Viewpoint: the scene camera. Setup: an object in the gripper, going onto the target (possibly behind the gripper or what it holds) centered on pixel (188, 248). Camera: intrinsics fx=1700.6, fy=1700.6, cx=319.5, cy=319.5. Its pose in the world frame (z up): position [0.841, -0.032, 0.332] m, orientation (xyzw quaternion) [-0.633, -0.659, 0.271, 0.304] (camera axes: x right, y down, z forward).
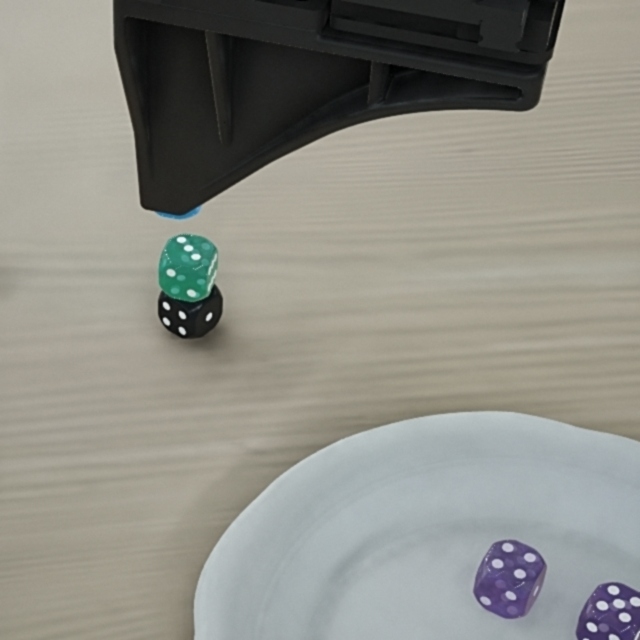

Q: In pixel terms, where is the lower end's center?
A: [177, 204]
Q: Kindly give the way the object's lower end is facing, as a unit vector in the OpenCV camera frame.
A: [-0.05, 0.74, 0.67]
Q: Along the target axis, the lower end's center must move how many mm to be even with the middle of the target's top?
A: 14.5 mm
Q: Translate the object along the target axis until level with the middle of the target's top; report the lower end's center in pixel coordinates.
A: [177, 245]
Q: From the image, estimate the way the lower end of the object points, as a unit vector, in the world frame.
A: [0.00, 0.01, -1.00]
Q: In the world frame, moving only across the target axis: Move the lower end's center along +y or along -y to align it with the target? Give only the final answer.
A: +y
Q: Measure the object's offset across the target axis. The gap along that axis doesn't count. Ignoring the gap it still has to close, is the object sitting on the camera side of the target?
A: No
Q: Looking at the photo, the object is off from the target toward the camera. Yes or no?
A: No
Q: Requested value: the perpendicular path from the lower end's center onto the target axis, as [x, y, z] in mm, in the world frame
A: [0.8, 3.3, 0.0]
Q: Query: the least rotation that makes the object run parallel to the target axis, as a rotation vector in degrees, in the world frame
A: [-1, 0, 0]
